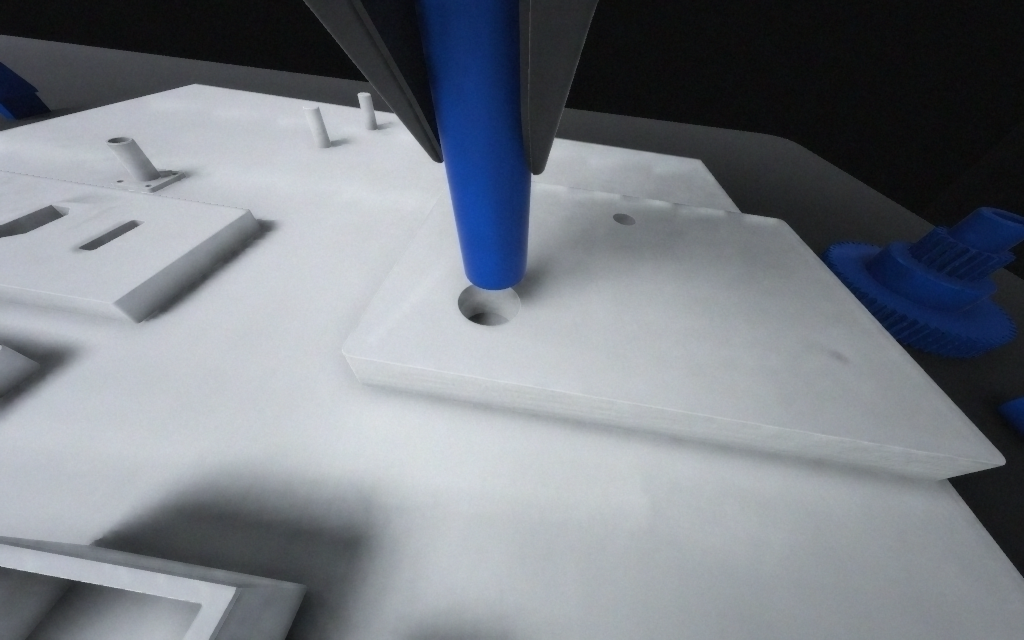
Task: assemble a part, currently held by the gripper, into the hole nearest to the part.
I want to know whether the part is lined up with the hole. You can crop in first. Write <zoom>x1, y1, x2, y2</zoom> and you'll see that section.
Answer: <zoom>290, 0, 790, 500</zoom>
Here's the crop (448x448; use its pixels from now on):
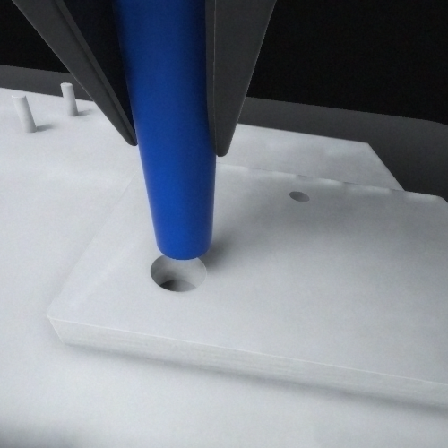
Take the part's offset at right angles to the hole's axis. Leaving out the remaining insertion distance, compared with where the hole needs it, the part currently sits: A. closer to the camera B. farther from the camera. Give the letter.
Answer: B
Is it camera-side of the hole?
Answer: No.
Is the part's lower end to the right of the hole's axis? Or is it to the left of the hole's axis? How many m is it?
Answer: 0.0011 m right
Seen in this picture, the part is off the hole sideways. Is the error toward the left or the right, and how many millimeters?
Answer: Toward the right, 1.1 mm
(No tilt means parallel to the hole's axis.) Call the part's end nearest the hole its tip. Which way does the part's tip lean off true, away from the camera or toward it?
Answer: Away
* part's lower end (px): (184, 240)
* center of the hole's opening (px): (178, 270)
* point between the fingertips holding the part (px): (178, 124)
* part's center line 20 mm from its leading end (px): (180, 175)
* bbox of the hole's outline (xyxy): [150, 252, 206, 291]
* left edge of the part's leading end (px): (156, 240)
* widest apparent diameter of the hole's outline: 55 px
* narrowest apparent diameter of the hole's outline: 39 px
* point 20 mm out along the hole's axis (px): (181, 214)
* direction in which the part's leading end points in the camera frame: [0.00, 0.58, 0.81]
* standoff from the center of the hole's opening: 0.0106 m
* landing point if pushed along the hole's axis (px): (182, 267)
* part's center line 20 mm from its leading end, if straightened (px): (188, 171)
